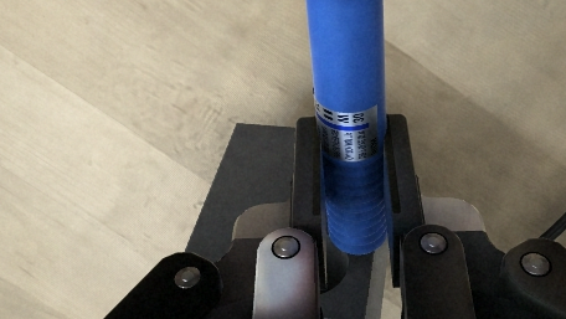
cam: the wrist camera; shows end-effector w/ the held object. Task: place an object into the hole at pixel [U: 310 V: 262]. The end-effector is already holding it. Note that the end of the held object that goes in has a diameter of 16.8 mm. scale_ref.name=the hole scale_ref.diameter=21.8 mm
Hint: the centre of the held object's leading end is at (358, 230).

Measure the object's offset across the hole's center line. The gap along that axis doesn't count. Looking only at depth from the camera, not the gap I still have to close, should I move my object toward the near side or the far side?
Toward the near side.
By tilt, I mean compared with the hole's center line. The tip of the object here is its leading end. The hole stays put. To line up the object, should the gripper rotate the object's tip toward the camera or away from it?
Rotate the tip 2° toward the camera.
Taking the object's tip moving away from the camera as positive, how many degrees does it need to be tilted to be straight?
-2°
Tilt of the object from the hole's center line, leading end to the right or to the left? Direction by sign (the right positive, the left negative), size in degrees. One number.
1
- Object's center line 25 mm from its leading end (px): (354, 170)
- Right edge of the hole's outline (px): (348, 259)
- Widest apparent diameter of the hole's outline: 75 px
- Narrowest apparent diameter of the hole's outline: 63 px
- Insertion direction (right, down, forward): [0.07, 0.80, 0.60]
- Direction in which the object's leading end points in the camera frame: [0.08, 0.78, 0.62]
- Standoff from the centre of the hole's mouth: 11.3 mm
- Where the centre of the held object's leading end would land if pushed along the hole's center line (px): (359, 255)
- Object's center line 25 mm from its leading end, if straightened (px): (355, 167)
